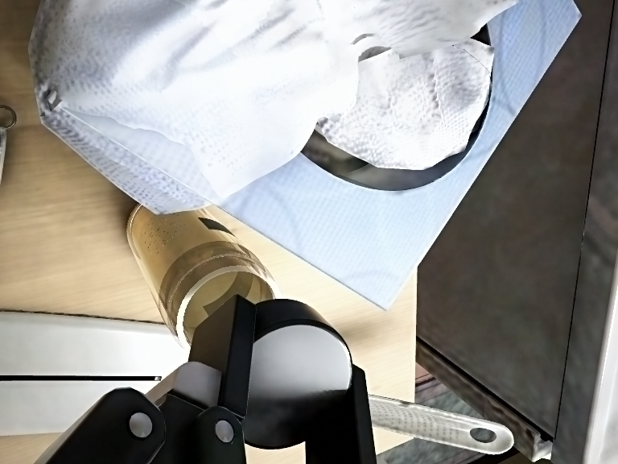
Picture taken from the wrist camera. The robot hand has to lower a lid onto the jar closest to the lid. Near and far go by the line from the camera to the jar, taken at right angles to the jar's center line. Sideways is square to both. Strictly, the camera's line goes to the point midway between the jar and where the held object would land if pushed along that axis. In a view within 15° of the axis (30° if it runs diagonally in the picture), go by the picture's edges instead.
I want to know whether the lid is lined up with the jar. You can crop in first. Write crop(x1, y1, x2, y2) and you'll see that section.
crop(90, 174, 380, 464)
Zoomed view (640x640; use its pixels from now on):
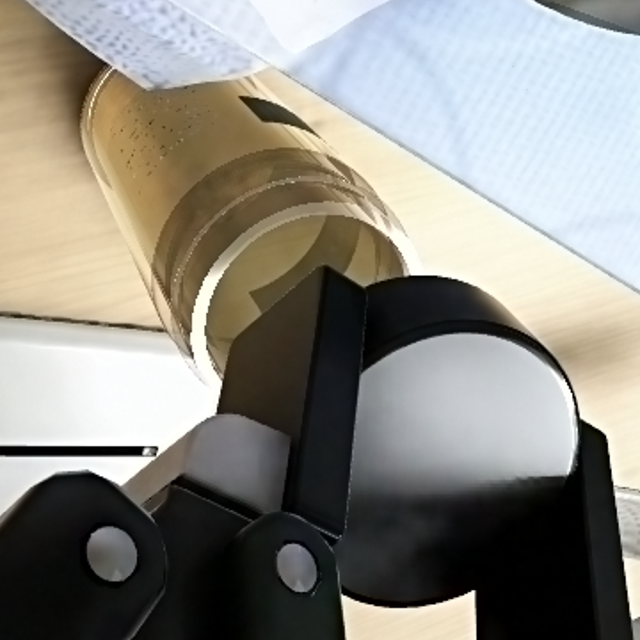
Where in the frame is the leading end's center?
x=402, y=412
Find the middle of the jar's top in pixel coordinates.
x=313, y=315
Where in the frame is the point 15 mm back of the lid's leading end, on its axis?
x=439, y=466
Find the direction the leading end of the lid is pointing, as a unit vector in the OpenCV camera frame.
[-0.39, -0.24, 0.89]
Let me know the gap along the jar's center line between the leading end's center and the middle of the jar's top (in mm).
17 mm
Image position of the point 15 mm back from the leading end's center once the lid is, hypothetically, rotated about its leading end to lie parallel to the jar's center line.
x=445, y=470
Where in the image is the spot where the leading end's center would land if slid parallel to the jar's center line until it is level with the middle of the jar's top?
x=360, y=355
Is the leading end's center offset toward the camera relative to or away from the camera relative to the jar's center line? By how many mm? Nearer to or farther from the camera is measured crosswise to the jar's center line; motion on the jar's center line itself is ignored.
away, 11 mm
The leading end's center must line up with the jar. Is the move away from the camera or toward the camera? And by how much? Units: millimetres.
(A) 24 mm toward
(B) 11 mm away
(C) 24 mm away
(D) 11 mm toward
D
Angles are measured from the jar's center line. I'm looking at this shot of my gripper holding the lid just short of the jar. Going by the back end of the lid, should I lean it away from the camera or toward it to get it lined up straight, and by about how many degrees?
Away from the camera, 4°
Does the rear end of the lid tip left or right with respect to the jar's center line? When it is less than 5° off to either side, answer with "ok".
ok
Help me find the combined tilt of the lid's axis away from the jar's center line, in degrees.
5°
